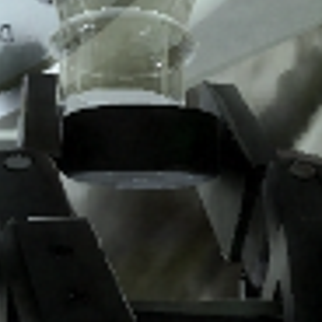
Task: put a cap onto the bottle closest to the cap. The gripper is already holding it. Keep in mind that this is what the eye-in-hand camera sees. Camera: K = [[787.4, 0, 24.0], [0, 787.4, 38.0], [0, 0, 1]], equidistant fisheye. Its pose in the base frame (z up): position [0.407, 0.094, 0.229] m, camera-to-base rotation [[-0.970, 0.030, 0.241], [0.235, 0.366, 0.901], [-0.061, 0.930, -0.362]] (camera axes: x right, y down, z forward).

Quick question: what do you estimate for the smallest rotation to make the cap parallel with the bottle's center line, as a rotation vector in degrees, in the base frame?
[4, 0, 0]
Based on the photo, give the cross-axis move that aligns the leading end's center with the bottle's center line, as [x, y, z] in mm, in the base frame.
[3.7, -2.9, 0.0]
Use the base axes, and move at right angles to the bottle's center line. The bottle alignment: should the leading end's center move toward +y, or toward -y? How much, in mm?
-y, 2.9 mm
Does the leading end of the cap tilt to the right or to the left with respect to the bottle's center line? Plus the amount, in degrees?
0 degrees
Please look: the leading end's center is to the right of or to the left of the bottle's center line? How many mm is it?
right, 4.0 mm
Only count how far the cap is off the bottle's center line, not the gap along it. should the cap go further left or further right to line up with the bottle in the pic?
further left
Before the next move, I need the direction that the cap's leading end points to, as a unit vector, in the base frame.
[-0.01, -0.07, -1.00]
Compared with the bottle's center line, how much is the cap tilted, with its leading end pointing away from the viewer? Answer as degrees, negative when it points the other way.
-4
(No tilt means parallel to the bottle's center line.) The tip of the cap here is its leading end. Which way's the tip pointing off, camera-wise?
Toward the camera.
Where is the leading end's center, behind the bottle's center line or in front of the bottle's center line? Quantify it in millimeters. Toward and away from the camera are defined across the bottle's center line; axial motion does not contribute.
Can't tell exactly from this view: probably between 4.0 mm in front and 6.0 mm behind. A closer look or another angle would help.
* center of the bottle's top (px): [121, 108]
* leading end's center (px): [141, 119]
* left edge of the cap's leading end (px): [63, 118]
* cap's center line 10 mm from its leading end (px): [140, 171]
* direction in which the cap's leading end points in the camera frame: [0.05, -0.95, 0.29]
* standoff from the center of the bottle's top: 1.5 mm
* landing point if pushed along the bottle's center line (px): [141, 112]
